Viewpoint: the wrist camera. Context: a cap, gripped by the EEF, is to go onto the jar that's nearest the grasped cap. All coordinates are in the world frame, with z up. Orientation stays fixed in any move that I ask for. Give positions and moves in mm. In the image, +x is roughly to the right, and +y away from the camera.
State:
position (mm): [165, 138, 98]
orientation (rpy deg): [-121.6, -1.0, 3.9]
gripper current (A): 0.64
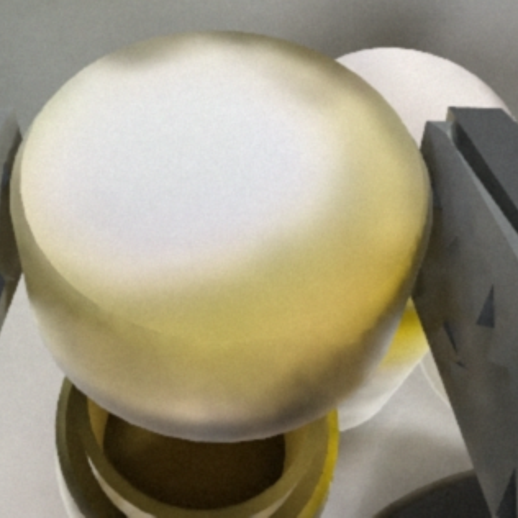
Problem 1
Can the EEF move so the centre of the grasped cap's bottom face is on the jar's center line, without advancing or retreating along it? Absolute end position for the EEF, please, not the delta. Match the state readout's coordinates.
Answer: [165, 133, 98]
